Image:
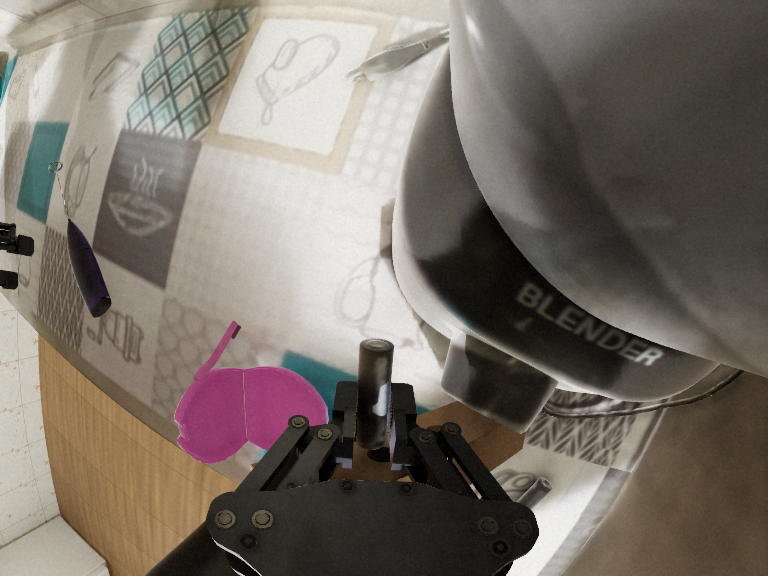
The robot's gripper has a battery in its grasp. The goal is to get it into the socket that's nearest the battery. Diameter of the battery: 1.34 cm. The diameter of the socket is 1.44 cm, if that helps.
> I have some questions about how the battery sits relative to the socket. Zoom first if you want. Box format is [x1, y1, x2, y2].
[270, 300, 470, 500]
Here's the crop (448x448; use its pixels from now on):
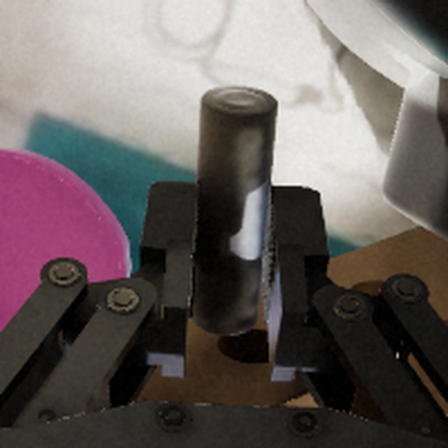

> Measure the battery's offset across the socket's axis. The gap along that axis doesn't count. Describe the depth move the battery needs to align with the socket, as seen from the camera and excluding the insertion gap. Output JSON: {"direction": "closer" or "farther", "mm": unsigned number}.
{"direction": "farther", "mm": 2.3}

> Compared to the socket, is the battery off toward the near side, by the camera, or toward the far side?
Toward the near side, 2.3 mm.

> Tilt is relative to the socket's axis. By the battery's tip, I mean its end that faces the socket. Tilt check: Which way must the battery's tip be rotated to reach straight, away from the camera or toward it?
The tip must be rotated 9° toward the camera.

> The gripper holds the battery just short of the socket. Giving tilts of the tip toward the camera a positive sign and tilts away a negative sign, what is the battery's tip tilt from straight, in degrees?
-9°
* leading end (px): [223, 320]
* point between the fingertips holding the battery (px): [232, 201]
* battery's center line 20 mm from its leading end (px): [229, 236]
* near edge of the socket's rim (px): [252, 363]
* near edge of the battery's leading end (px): [221, 341]
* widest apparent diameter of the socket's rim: 72 px
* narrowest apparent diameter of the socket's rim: 35 px
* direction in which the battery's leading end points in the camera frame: [-0.07, 0.97, 0.24]
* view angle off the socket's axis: 60 deg
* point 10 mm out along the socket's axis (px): [256, 302]
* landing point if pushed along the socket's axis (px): [222, 349]
